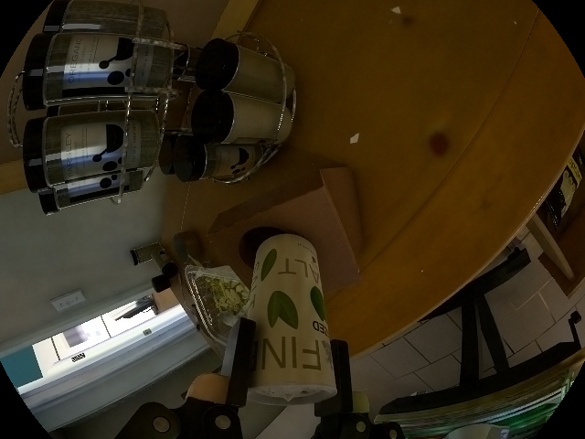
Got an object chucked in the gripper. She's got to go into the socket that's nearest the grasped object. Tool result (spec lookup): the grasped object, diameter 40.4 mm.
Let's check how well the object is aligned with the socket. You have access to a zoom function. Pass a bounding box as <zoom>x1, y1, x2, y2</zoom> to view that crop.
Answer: <zoom>120, 169, 390, 439</zoom>
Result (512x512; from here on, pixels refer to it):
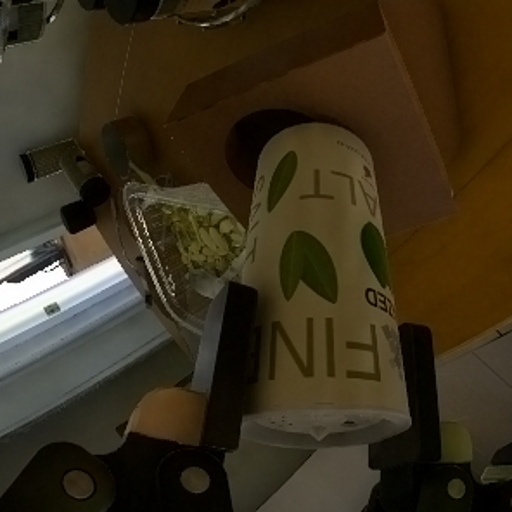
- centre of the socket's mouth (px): [280, 157]
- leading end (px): [315, 166]
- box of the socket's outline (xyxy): [224, 108, 337, 198]
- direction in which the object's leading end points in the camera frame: [-0.03, -0.52, 0.85]
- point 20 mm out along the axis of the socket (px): [273, 195]
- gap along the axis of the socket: 3.2 mm
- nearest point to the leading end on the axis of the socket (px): [279, 162]
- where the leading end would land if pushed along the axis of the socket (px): [315, 160]
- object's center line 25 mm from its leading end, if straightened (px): [311, 217]
